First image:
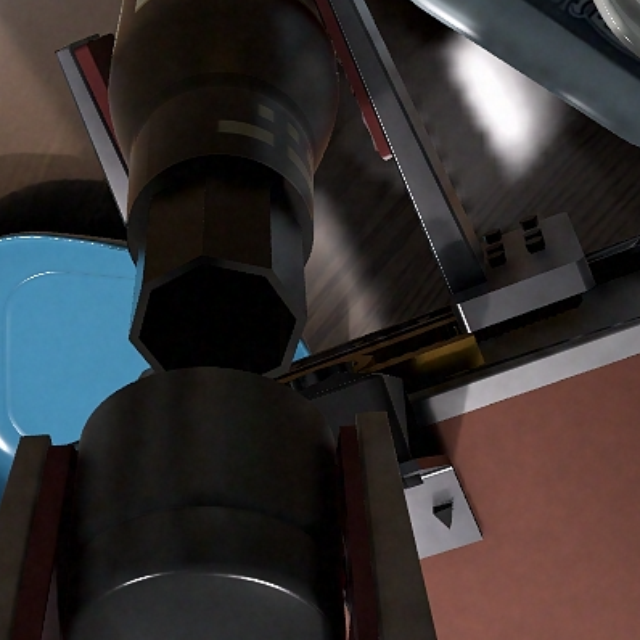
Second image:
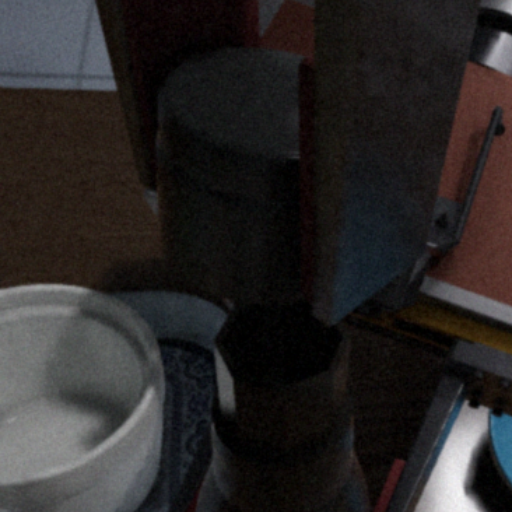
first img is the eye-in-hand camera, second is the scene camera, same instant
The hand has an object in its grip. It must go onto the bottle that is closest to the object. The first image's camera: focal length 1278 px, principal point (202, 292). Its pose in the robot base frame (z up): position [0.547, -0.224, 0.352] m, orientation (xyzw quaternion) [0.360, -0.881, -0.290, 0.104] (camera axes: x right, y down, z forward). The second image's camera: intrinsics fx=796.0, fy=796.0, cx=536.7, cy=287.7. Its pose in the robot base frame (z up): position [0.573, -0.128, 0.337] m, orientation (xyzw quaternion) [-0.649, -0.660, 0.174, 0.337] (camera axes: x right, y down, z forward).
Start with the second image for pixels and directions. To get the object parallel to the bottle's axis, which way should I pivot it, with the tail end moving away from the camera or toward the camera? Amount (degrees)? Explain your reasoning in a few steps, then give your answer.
Leading end at (262, 237)
20 mm back along its center line: (270, 136)
If it were straight, that would be at (258, 141)
The difference has a component of 5.8 px away from the camera
At about 4.21 px/mm, that's 5.8 / 4.21 = 1.4 mm
Its tail end leans asin(1.4 / 20) = 4° that way, so its leading end points toward the camera
=> toward, 4°
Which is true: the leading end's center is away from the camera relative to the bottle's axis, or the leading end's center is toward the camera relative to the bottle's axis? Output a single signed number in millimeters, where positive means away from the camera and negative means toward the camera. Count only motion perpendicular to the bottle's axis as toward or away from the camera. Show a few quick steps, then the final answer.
The second image: leading end at (262, 237), bottle at (283, 338)
The first image: leading end at (207, 457), bottle at (217, 328)
Let g be the gap along the axis, d the offset away from the second image's camera, and s the offset to the right in the second image
s ≈ -3.1 mm
In the second image it looks 17.0 mm out along the axis: 0.62 g + 0.78 d + 0.01 s = 17.0
In the first image it looks -0.8 mm across the axis (right is positive): 0.83 d - 0.56 s = -0.8
Solving: g = 31.3 mm, d = -3.1 mm
=> -3.1
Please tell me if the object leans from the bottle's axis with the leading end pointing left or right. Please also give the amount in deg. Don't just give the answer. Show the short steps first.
Leading end at (262, 237)
20 mm back along its center line: (270, 136)
If it were straight, that would be at (258, 141)
The difference has a component of 11.5 px right
At about 7.09 px/mm, that's 11.5 / 7.09 = 1.6 mm
Its tail end leans asin(1.6 / 20) = 5° that way, so its leading end points left
=> left, 5°
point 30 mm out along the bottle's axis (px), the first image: (213, 476)
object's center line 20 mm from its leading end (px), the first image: (205, 596)
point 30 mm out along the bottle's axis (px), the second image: (281, 229)
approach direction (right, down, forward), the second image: [-0.22, 0.67, 0.71]
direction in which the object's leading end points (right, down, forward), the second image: [-0.28, 0.72, 0.64]
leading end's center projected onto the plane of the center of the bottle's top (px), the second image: (266, 352)
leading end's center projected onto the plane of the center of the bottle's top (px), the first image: (212, 304)
